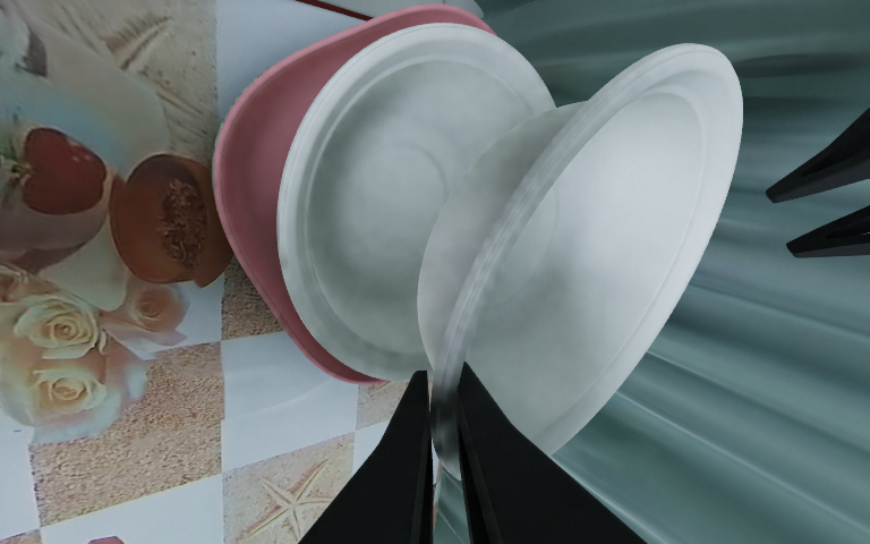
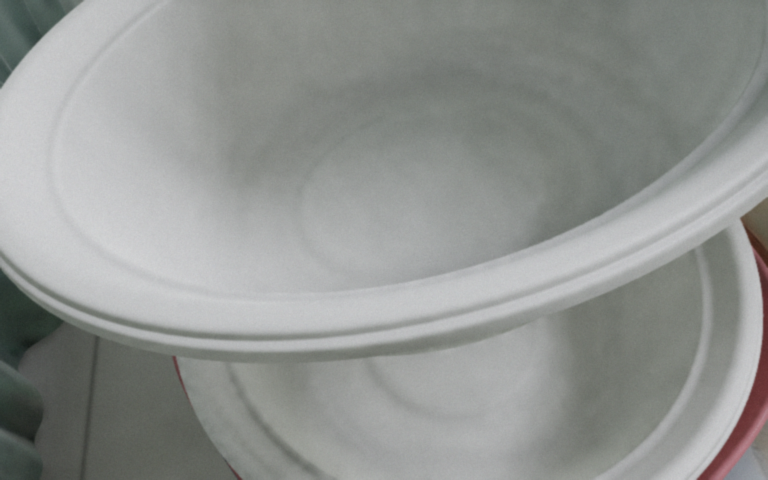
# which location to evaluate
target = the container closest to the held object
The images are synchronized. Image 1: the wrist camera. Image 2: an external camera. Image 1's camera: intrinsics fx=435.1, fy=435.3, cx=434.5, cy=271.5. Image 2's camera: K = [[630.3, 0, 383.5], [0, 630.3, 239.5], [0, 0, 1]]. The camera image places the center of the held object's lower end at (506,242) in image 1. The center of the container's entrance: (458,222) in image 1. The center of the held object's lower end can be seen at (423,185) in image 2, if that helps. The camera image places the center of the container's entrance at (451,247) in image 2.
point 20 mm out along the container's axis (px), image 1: (493,233)
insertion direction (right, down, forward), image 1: [-0.59, -0.28, 0.76]
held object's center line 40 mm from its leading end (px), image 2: (379,12)
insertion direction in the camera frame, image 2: [0.09, 0.56, 0.83]
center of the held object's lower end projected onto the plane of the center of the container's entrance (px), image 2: (427,242)
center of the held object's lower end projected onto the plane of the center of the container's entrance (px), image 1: (467,229)
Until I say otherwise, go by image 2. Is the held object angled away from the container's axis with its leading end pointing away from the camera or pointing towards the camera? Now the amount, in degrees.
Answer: towards, 10°
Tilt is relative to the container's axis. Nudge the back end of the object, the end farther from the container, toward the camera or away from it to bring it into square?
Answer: Toward the camera
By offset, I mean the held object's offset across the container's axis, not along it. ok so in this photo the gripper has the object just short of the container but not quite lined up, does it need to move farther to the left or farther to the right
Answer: farther to the right
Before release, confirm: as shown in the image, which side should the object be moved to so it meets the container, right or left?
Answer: Right
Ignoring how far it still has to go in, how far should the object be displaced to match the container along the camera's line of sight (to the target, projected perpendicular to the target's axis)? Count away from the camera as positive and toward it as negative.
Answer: -1.8 mm
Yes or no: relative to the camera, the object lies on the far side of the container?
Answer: Yes
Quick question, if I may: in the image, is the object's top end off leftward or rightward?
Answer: It is off 8° leftward.
